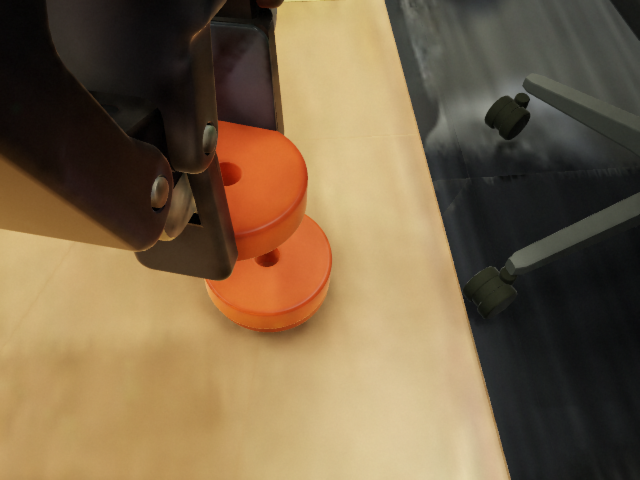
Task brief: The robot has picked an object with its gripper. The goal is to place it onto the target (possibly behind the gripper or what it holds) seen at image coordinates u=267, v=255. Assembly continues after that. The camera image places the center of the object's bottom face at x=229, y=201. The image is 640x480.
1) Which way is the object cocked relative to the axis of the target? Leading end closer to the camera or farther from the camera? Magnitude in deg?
5 deg closer

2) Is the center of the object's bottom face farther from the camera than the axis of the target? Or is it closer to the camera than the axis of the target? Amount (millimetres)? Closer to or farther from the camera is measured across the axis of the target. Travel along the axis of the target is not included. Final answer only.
2.3 mm closer

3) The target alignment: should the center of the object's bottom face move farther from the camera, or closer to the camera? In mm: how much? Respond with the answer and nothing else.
2.3 mm farther

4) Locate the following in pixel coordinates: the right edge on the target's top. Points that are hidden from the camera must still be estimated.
x=332, y=250

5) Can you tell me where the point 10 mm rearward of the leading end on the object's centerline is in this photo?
x=227, y=173

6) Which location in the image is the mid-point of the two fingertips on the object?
x=219, y=201

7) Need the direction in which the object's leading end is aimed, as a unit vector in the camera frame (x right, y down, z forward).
[-0.05, 0.61, 0.79]

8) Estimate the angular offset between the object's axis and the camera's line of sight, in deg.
41

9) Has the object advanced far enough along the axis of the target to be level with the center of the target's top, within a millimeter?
No

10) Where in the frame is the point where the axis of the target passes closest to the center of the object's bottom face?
x=265, y=191

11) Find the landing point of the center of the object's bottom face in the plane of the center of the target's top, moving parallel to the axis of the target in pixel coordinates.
x=237, y=265

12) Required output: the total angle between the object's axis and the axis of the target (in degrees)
5
